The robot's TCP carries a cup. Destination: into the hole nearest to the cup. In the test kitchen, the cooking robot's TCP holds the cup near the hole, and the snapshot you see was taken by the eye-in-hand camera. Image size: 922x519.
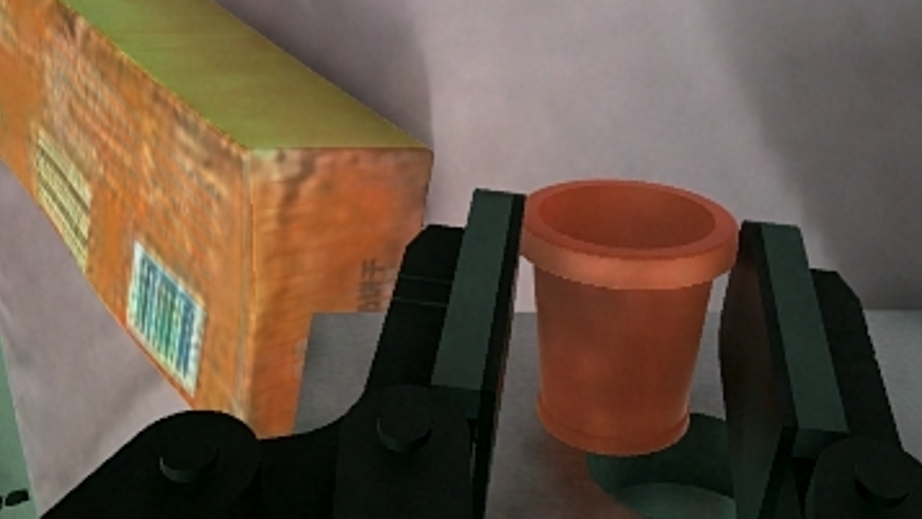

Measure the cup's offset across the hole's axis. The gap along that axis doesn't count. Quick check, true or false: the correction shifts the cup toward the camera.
True

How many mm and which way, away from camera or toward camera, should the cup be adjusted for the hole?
6.8 mm toward the camera.

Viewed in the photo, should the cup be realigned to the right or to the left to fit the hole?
Right

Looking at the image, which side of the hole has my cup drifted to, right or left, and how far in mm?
Left, 10.6 mm
